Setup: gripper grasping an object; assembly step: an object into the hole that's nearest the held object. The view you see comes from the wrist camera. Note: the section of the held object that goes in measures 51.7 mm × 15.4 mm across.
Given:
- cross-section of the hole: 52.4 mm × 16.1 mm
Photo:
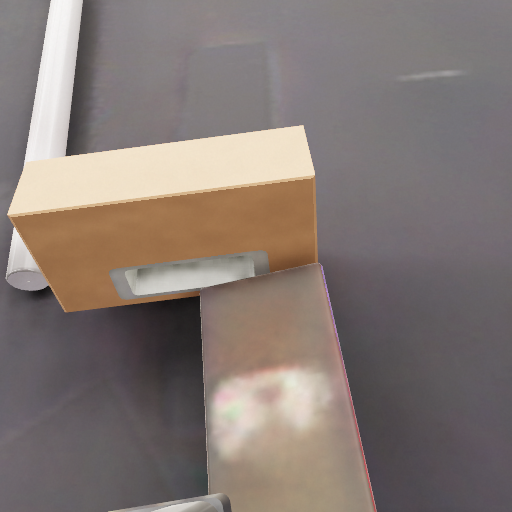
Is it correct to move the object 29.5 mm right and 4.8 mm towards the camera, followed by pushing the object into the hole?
No. That move goes the wrong way. Tilt the object's back end 5.1° towards the camera, pivoting on its leading end. Roll it 7.4° clockwise, as seen from its back end. Move the object 29.5 mm left and 4.8 mm towards the camera. Then guide it straight in.

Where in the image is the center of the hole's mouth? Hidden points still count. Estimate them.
(191, 275)

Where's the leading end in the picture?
(262, 283)

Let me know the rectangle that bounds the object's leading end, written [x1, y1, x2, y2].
[199, 260, 324, 304]

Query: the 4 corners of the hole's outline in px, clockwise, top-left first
(123, 270), (252, 254), (256, 280), (134, 295)

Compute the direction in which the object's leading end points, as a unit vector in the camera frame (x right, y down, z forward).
[-0.10, -0.78, 0.62]

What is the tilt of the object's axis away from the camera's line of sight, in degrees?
54.7

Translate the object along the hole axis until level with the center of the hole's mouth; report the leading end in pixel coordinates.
(262, 279)
